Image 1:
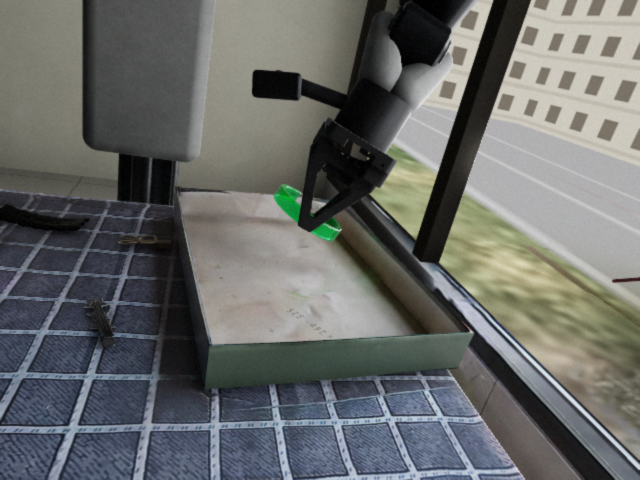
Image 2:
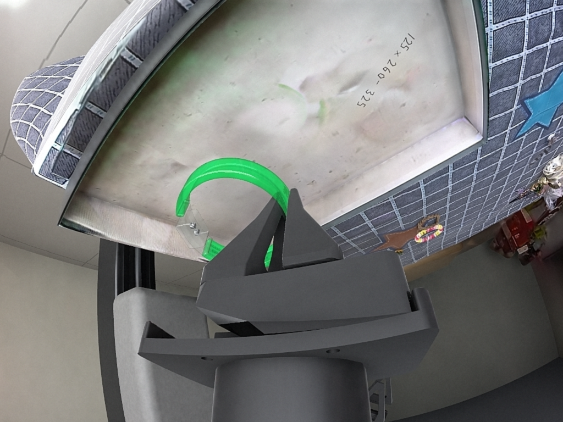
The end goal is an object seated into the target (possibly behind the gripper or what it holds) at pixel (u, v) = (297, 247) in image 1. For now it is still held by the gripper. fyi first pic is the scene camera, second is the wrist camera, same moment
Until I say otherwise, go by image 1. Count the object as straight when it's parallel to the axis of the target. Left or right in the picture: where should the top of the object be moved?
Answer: Left
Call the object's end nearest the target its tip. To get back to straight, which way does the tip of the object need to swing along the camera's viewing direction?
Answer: Away from the camera
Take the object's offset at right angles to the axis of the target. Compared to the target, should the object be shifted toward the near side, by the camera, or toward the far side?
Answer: Toward the near side, 37.1 mm.
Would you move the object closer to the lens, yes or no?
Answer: Yes
